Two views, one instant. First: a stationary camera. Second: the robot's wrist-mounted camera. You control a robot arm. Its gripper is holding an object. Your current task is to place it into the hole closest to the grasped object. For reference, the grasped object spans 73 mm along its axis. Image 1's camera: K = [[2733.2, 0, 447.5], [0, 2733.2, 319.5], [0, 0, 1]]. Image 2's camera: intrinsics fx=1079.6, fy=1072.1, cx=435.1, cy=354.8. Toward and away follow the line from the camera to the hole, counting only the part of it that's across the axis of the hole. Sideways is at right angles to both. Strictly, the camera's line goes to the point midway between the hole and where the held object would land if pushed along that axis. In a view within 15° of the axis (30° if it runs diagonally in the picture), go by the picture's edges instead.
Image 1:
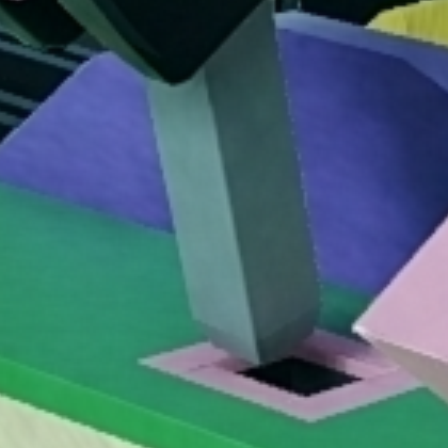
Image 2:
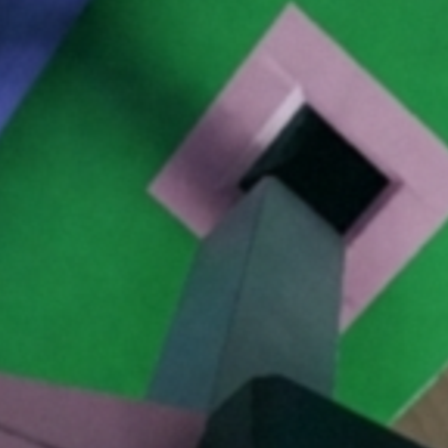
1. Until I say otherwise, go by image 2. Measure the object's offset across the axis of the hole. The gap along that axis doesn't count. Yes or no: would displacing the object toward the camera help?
Yes
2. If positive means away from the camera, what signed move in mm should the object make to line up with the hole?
-4 mm
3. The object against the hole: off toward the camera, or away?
away
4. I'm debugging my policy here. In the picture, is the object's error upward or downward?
Downward
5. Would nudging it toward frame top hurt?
No
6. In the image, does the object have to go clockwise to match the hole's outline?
No.
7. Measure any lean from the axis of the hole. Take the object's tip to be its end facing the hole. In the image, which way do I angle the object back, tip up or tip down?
Tip down
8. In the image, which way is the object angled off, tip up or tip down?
Tip up
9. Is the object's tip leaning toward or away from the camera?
It's leaning away from the camera.
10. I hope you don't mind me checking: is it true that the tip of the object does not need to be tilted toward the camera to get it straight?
No
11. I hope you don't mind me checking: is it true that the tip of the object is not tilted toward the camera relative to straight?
Yes
